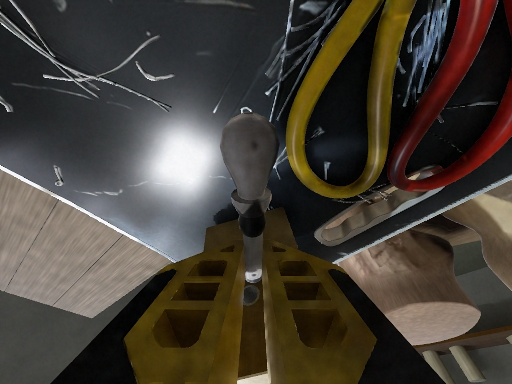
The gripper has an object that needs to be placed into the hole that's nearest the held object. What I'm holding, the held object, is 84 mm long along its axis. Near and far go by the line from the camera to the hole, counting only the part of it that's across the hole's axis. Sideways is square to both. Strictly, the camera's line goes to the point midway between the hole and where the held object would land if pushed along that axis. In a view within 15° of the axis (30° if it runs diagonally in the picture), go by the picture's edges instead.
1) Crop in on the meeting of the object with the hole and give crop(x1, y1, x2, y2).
crop(200, 220, 300, 320)
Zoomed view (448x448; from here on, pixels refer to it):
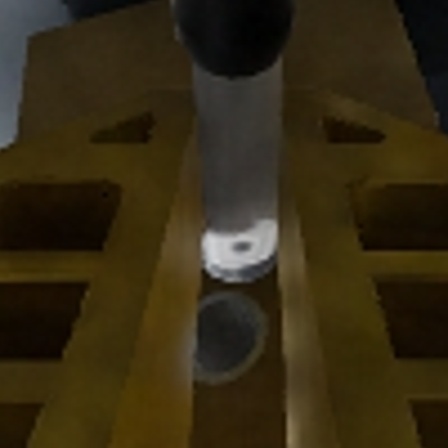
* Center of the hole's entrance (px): (220, 335)
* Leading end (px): (241, 266)
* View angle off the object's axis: 29°
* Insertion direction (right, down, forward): [0.25, 0.78, 0.57]
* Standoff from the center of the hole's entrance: 11.6 mm
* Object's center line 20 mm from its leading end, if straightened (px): (191, 166)
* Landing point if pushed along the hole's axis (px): (266, 314)
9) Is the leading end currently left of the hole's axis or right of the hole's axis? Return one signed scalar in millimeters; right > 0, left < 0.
+6.0
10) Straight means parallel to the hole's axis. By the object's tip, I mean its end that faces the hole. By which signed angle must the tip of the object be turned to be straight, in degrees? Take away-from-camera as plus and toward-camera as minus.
-7°
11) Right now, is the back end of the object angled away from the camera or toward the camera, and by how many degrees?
Toward the camera, 7 degrees
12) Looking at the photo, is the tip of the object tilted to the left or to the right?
To the left.
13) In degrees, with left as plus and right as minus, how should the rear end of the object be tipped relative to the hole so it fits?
+13°
